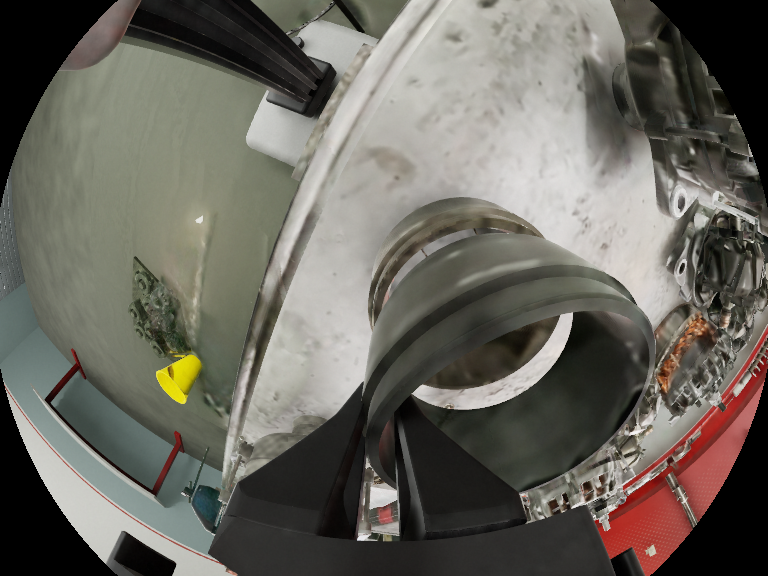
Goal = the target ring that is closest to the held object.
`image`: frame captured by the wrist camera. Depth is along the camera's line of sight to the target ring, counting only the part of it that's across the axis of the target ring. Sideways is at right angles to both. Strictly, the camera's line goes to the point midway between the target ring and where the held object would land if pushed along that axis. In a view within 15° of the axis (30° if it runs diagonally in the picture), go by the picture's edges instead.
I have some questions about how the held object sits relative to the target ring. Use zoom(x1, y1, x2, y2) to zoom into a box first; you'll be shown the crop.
zoom(270, 130, 680, 540)
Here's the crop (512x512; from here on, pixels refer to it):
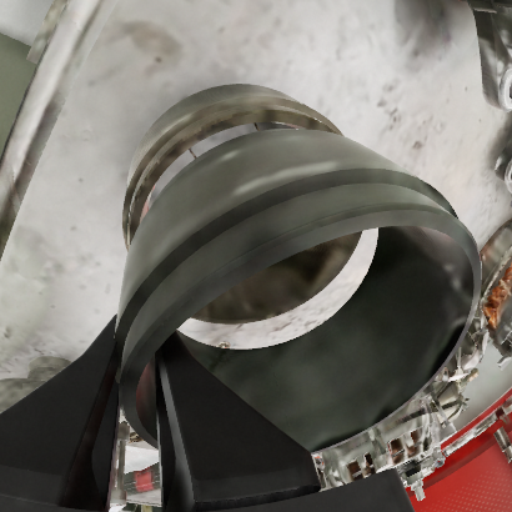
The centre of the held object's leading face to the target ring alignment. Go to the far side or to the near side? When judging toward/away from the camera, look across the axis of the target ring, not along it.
near side
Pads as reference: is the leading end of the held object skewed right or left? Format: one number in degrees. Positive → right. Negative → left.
1
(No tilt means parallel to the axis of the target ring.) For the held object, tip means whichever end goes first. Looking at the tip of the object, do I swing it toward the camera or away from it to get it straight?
Toward
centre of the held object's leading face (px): [271, 265]
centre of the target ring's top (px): [257, 239]
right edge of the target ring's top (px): [367, 182]
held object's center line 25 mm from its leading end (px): [289, 303]
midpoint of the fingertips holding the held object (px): [140, 327]
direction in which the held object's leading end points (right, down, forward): [0.04, -0.40, 0.91]
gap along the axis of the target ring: 10.7 mm
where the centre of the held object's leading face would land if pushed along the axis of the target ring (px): [264, 250]
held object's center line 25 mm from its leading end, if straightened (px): [289, 307]
